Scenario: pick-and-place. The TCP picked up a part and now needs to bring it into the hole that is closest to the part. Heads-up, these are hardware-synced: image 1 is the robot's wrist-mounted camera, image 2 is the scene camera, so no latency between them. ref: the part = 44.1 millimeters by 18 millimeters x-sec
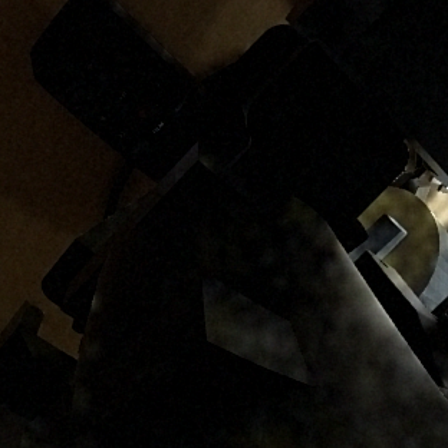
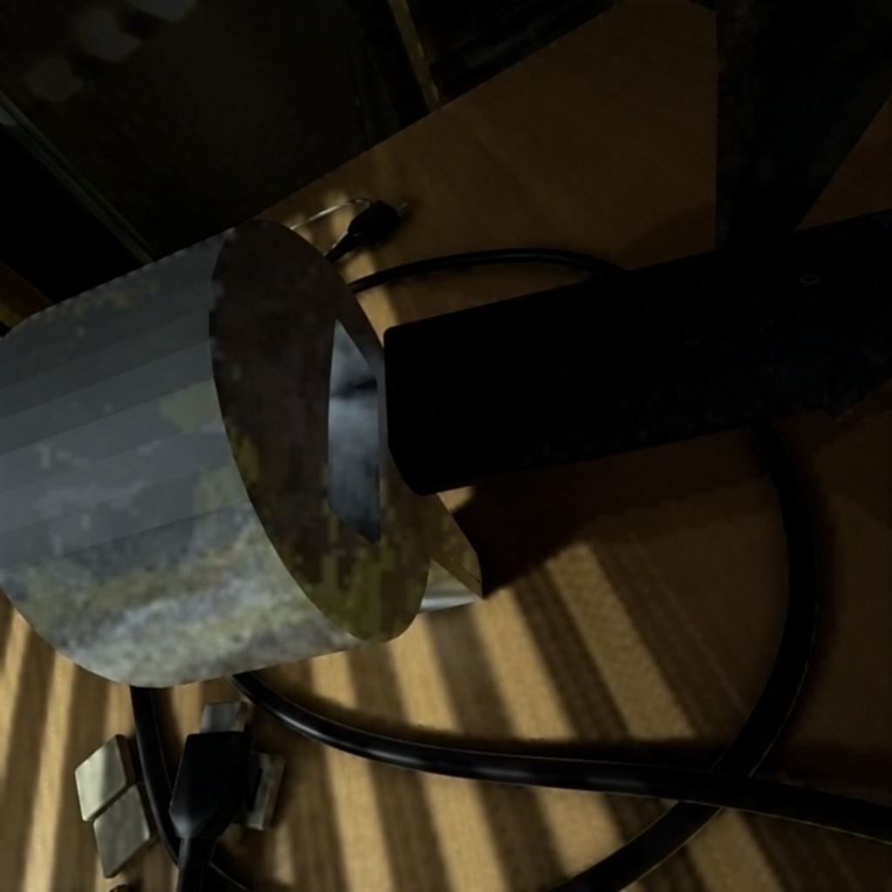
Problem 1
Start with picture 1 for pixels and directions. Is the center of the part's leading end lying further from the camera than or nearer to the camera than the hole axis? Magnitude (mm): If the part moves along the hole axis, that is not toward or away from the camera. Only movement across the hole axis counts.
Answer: 14.1 mm further

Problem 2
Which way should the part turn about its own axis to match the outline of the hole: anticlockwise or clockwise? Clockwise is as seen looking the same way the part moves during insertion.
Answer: Anticlockwise

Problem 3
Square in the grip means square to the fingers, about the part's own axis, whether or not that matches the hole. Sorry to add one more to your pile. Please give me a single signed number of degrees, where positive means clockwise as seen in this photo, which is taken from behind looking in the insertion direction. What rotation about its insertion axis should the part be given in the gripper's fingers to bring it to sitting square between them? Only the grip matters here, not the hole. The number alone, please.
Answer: -9

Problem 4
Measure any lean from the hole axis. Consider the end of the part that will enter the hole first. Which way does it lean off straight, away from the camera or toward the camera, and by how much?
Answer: Toward the camera, 10°

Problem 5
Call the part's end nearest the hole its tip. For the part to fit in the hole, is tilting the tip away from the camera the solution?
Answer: Yes

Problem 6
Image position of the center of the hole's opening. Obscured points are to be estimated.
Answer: [365, 252]

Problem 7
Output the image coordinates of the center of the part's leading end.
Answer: [334, 251]

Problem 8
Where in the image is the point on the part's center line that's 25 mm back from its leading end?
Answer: [305, 231]

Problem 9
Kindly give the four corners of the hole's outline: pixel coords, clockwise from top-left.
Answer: [324, 267], [386, 211], [408, 234], [342, 293]

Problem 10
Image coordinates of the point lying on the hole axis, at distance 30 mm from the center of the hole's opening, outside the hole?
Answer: [338, 231]

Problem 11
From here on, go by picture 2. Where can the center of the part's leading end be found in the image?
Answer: [394, 408]

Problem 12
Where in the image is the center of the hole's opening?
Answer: [356, 427]

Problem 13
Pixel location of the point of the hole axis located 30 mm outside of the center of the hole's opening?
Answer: [498, 382]

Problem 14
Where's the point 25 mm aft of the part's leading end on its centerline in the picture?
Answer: [500, 384]

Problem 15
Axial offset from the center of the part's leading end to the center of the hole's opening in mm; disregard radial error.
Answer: 3.7 mm

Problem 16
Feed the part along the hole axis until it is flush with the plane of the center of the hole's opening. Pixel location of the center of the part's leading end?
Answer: [379, 413]

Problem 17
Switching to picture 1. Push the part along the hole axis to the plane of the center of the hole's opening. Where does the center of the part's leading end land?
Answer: [338, 253]
